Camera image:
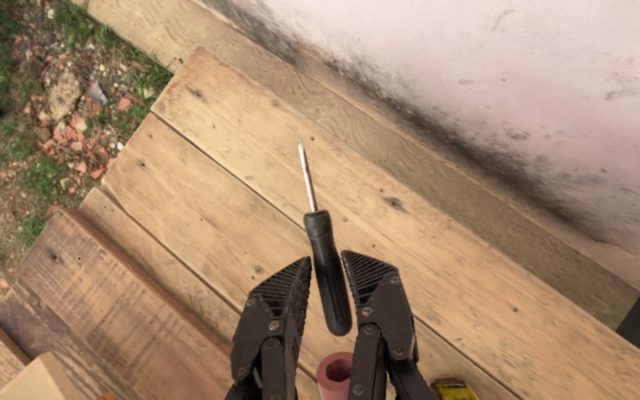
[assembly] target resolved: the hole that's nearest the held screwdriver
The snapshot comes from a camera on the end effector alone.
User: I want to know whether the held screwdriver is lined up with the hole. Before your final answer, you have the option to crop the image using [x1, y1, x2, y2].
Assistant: [250, 220, 430, 400]
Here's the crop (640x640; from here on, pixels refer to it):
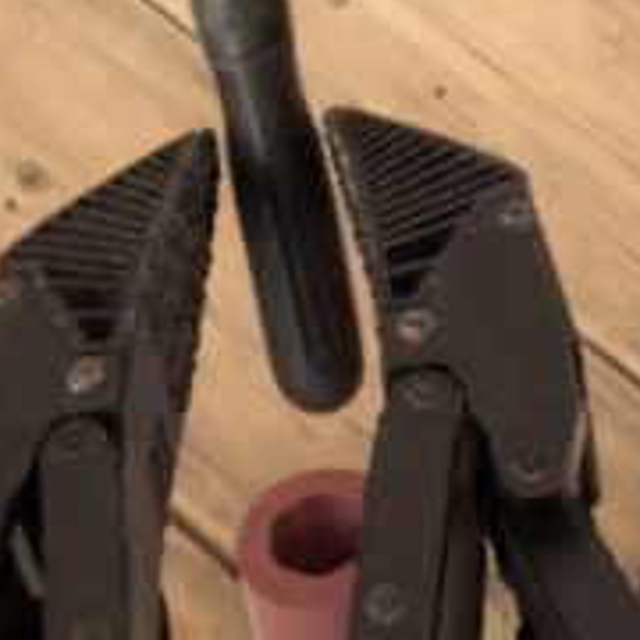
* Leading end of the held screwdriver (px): (326, 407)
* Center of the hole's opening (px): (319, 532)
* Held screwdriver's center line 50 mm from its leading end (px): (276, 167)
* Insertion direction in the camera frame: [0.21, 0.95, 0.23]
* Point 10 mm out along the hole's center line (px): (310, 493)
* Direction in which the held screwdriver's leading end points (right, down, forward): [0.20, 0.98, 0.07]
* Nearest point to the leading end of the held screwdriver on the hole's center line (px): (291, 411)
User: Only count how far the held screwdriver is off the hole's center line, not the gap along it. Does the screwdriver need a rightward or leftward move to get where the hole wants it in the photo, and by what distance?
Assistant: Leftward, 7.2 mm
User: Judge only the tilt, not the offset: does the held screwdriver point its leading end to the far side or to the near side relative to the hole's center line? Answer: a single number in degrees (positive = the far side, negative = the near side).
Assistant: -9
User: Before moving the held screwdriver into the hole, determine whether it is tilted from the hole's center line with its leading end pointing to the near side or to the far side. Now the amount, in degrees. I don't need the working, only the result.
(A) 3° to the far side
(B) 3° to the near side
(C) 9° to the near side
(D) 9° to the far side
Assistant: C
